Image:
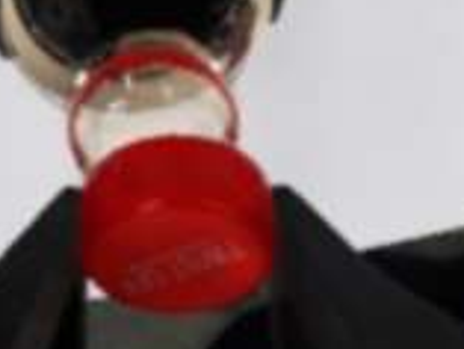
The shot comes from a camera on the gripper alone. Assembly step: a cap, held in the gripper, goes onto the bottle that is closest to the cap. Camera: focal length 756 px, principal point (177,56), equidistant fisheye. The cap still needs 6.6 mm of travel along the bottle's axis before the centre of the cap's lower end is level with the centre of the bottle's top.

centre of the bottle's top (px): (160,176)
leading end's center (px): (176,200)
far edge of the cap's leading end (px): (186,257)
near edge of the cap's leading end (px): (164,132)
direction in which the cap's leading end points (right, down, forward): [-0.02, -0.61, 0.79]
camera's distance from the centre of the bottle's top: 12.4 cm
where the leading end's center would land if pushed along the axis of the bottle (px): (171,174)
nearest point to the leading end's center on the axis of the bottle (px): (164,202)
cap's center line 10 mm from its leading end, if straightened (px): (184,245)

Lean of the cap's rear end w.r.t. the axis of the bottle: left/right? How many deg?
left, 6 degrees

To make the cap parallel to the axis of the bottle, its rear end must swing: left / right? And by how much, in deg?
right, 6 degrees

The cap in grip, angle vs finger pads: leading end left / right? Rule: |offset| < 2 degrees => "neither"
neither

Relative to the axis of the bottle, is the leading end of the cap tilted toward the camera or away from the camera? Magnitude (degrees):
toward, 7 degrees

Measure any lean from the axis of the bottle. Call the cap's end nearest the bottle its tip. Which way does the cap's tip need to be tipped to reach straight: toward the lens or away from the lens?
Away from the lens, by 7°.
